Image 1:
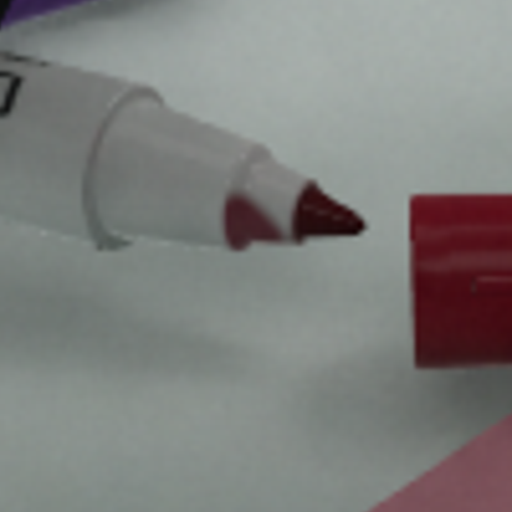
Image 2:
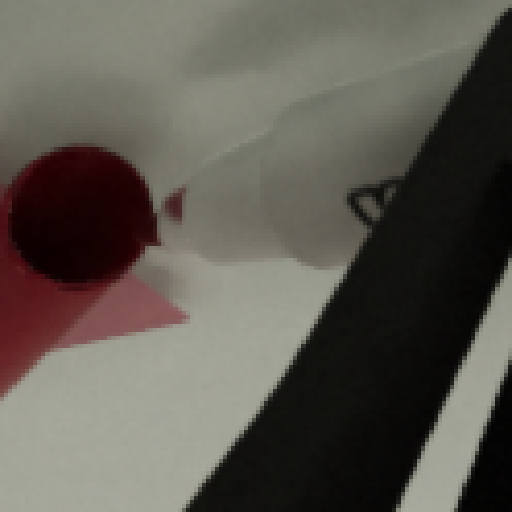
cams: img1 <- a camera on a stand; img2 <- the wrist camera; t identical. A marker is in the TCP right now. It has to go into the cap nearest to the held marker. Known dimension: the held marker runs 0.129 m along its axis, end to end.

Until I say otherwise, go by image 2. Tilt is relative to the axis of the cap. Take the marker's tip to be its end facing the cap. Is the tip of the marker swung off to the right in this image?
No.

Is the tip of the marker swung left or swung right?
It's swung left.

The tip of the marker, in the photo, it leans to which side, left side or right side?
left

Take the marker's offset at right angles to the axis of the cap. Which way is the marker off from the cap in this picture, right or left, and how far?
Right, 5 mm

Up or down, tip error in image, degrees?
Up 2.5°

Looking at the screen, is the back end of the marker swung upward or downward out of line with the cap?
downward

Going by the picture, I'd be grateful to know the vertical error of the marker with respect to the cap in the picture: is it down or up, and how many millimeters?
Down, 2 mm
